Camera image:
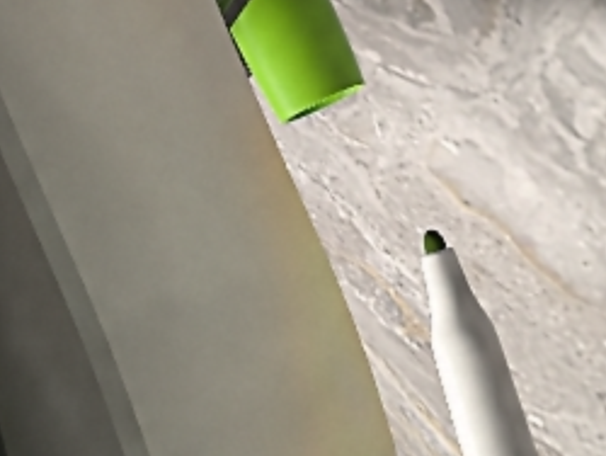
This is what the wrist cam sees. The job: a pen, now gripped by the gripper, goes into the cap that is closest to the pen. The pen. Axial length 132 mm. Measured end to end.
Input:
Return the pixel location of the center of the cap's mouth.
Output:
(323,104)
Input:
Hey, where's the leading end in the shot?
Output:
(429,229)
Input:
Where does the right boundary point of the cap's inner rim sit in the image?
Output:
(360,86)
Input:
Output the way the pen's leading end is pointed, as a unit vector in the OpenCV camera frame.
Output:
[-0.30, -0.95, -0.08]
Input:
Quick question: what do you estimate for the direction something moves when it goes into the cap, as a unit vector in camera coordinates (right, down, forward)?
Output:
[-0.43, -0.90, -0.09]
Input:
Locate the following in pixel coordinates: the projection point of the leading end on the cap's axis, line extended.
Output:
(392,247)
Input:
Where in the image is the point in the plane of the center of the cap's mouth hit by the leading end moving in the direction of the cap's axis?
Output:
(361,85)
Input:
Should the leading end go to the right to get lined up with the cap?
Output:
no
